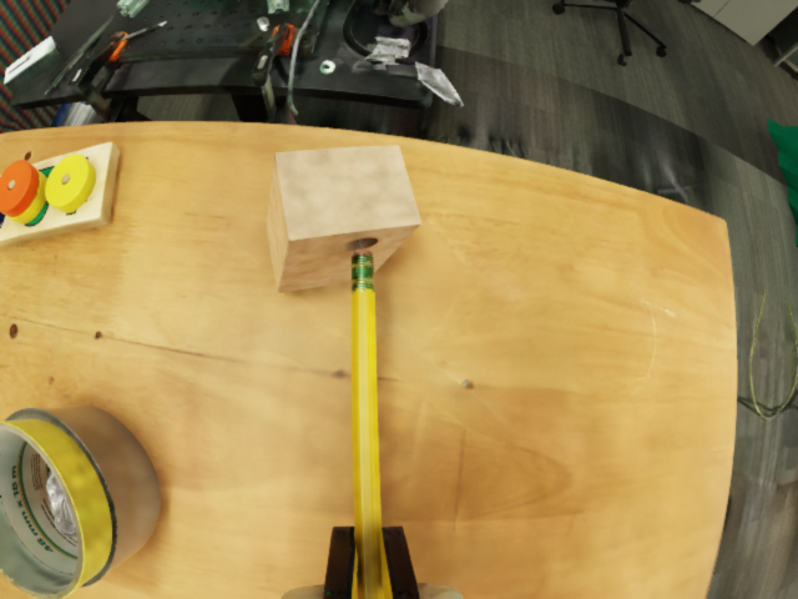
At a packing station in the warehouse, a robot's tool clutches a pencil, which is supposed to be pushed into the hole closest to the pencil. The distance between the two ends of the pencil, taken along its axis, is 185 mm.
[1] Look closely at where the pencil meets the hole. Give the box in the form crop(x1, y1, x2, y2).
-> crop(290, 190, 420, 320)
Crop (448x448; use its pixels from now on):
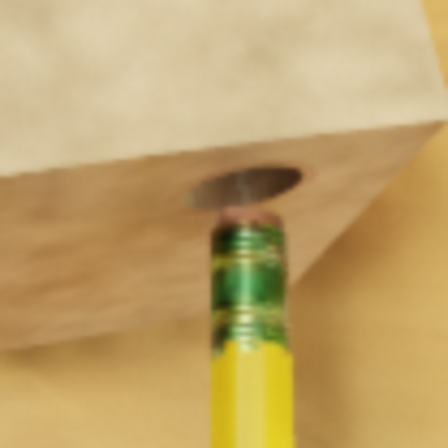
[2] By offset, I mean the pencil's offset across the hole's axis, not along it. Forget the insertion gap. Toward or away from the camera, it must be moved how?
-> Toward the camera
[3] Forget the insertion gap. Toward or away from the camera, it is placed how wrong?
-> Too far away from the camera
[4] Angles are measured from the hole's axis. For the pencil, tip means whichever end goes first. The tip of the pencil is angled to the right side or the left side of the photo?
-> It is angled to the right side.
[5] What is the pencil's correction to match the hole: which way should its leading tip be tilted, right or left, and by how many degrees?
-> Left, 12 degrees
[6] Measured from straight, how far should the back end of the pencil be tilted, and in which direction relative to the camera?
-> 14°, away from the camera
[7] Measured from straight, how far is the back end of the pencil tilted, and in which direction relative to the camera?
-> 14°, toward the camera
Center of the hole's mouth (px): (243, 188)
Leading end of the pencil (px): (249, 207)
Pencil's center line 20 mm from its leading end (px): (249, 369)
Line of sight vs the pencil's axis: 60°
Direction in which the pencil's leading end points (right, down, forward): [-0.04, -0.92, 0.39]
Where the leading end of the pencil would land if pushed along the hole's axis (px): (247, 198)
